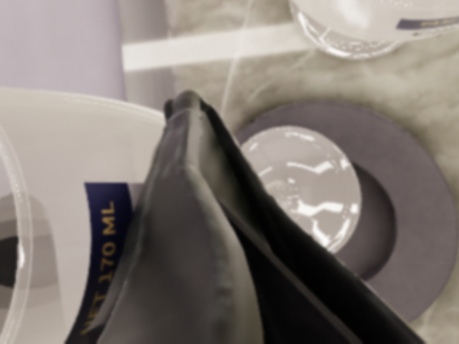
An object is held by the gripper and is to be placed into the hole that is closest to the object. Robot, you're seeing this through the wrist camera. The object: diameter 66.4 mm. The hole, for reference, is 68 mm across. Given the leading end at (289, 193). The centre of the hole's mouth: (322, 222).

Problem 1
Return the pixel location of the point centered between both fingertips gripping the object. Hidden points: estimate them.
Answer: (71, 146)
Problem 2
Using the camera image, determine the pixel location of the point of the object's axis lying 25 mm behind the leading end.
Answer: (275, 195)
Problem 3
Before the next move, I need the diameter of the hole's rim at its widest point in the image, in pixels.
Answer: 147 px
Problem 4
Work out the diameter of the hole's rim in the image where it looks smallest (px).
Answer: 130 px
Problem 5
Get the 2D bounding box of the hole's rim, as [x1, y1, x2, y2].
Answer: [254, 155, 397, 289]
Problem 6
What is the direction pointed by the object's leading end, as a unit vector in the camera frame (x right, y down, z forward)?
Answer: [0.49, 0.17, 0.86]
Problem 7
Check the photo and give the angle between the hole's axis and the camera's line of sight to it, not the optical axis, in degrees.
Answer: 17°
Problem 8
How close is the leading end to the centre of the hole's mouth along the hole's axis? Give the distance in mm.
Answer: 8.7 mm
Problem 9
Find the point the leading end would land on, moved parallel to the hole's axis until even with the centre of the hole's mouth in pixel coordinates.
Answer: (290, 189)
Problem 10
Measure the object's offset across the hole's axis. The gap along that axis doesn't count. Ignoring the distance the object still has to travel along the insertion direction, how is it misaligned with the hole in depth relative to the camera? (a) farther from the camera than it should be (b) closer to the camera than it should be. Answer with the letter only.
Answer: b
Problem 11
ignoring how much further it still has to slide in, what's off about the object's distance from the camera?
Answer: it's too close
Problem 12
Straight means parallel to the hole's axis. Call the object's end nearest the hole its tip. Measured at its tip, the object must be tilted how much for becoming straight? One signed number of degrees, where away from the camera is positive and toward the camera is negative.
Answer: -10°
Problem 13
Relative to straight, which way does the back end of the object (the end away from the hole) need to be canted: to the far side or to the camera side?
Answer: Far side
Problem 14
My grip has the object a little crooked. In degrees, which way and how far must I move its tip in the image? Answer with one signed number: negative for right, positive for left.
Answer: 12°
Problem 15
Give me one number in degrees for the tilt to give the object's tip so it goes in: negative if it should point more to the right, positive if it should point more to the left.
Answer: +12°
